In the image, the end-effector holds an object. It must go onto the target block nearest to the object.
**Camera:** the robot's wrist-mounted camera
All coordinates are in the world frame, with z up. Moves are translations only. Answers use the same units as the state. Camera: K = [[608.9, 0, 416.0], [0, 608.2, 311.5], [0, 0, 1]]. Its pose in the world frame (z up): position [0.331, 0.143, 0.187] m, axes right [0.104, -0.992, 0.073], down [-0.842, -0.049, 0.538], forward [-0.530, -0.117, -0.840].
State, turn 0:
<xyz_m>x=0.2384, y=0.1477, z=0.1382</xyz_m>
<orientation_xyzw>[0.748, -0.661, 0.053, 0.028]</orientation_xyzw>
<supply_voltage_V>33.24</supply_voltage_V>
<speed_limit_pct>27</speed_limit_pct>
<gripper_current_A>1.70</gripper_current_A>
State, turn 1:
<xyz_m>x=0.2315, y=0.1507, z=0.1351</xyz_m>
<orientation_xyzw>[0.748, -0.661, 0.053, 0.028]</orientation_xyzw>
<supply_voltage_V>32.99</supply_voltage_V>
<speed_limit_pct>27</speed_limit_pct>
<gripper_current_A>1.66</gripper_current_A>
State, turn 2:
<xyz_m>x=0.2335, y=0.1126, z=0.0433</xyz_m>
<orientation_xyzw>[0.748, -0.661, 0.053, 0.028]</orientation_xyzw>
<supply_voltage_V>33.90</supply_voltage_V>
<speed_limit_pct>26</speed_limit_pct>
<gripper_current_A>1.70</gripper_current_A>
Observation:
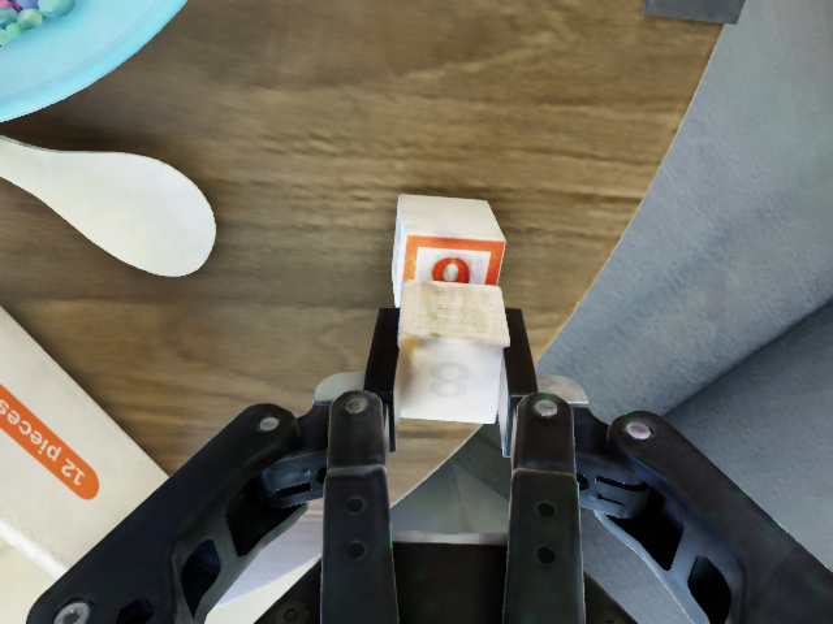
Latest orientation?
[0.748, -0.661, 0.053, 0.028]
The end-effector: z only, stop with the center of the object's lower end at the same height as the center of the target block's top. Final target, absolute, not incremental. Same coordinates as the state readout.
x=0.2335, y=0.1126, z=0.0400
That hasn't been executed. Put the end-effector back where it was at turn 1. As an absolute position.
x=0.2315, y=0.1507, z=0.1351
